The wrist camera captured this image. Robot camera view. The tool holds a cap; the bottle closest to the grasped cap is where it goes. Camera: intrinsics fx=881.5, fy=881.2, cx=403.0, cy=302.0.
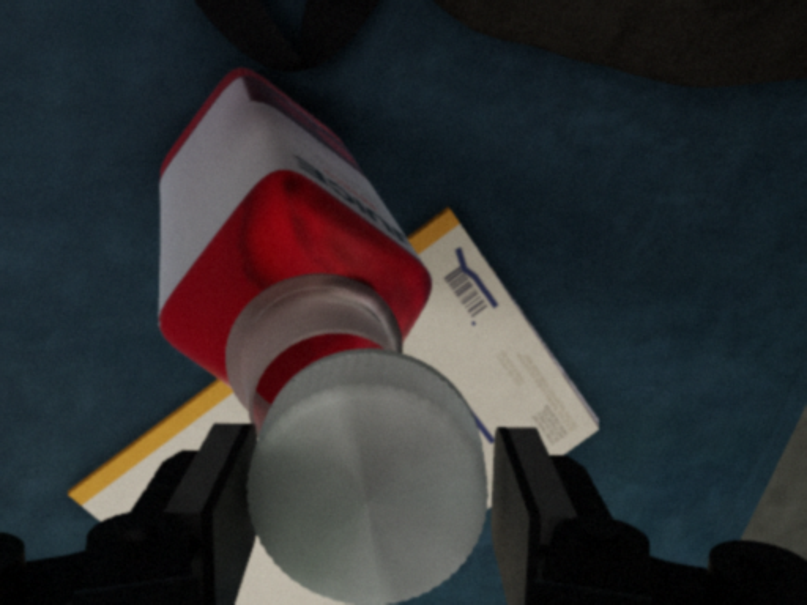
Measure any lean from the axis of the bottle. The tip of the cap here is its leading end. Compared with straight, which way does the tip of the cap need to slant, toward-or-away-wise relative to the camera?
Toward the camera

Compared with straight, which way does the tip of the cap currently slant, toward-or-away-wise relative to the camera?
Away from the camera

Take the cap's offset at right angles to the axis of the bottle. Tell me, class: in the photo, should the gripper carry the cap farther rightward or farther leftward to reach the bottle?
It should carry it farther leftward.

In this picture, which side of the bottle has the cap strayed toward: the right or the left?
It has strayed toward the right.

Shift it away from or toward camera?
Away

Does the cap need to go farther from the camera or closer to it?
Farther from the camera, by 2.1 mm.

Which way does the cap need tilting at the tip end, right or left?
Left

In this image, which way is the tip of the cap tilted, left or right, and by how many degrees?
Right, 10 degrees

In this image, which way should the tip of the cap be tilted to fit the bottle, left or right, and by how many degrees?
Left, 10 degrees
